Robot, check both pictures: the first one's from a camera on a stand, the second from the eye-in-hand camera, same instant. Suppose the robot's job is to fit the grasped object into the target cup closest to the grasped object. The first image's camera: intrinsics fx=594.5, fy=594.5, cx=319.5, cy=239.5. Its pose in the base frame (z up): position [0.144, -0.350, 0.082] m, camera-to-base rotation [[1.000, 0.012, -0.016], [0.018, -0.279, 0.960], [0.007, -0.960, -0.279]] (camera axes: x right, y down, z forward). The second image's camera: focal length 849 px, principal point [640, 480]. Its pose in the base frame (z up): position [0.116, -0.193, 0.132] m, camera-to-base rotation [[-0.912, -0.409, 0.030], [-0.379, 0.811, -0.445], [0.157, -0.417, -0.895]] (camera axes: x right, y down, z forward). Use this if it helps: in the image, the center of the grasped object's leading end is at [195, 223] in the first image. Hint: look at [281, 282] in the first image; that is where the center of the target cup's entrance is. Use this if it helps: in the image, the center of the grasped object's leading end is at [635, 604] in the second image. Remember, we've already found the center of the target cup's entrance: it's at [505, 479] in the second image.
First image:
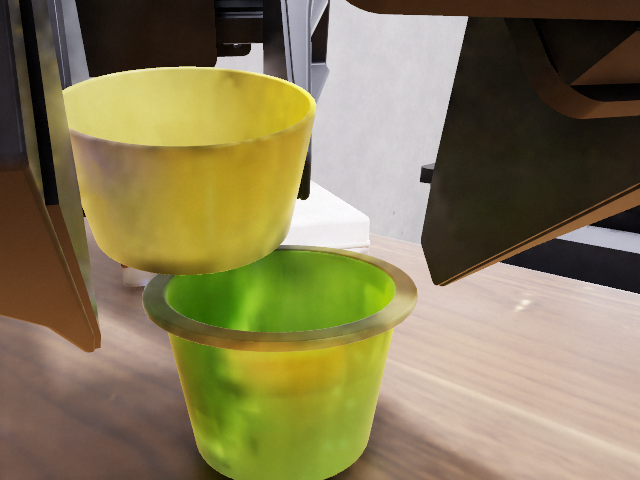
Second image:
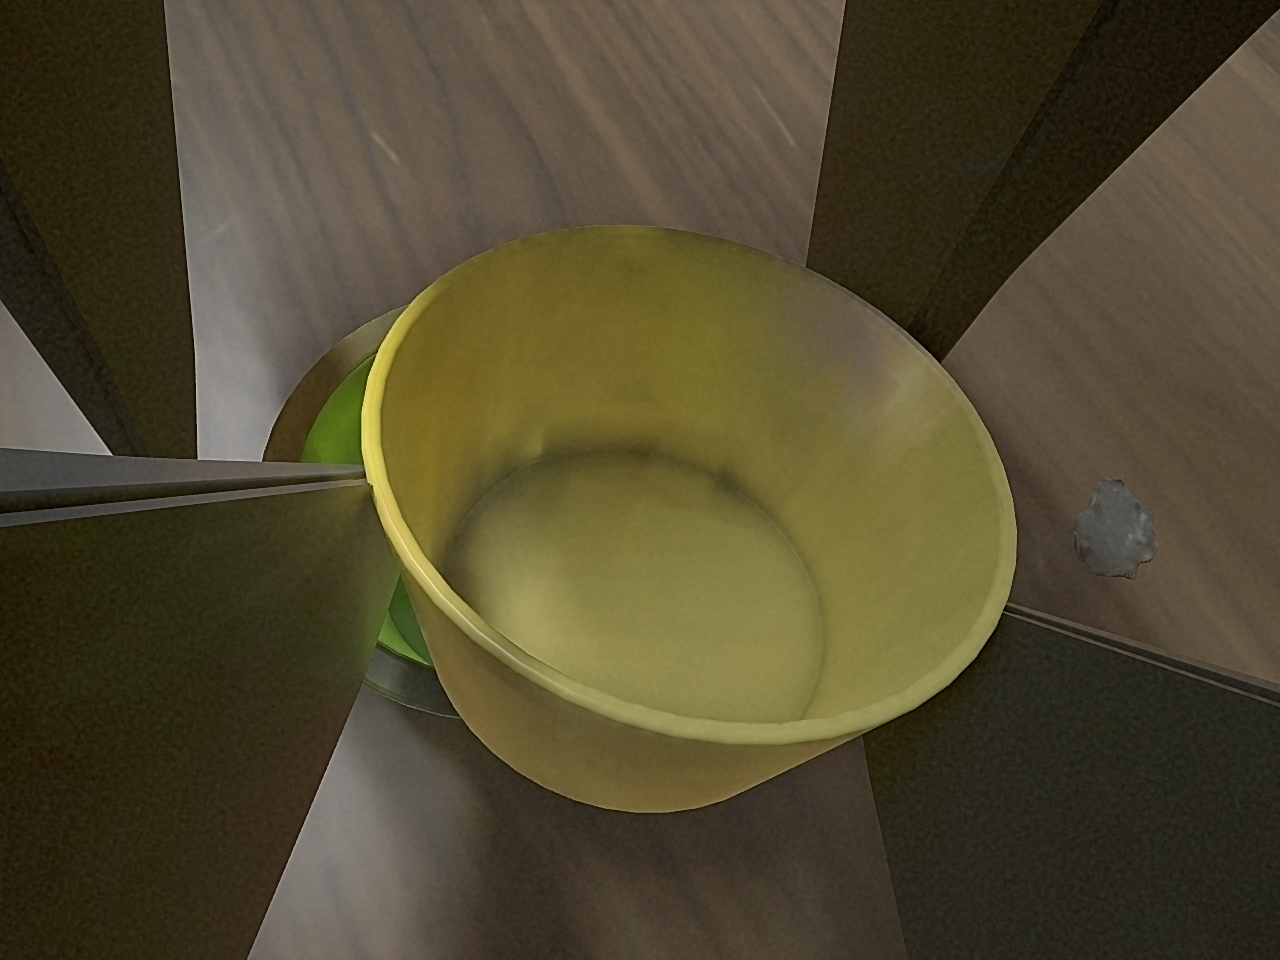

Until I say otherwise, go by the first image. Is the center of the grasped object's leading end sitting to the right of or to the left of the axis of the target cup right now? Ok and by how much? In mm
Left, 18 mm

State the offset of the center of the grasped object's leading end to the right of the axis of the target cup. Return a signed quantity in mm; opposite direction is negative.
-18

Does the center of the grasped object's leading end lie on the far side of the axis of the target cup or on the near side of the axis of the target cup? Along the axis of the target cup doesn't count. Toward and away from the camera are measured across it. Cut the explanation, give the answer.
Far side

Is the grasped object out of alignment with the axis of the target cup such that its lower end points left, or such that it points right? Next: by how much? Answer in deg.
0 deg

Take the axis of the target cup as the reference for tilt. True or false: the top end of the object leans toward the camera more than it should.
True
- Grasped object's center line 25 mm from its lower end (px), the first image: [187, 114]
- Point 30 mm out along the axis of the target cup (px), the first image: [280, 138]
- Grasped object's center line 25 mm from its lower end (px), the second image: [696, 447]
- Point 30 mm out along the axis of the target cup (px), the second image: [510, 338]
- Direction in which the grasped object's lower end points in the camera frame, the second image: [-0.20, 0.62, 0.76]
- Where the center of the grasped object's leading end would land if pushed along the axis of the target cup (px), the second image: [622, 629]
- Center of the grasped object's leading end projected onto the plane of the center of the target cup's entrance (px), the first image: [197, 264]
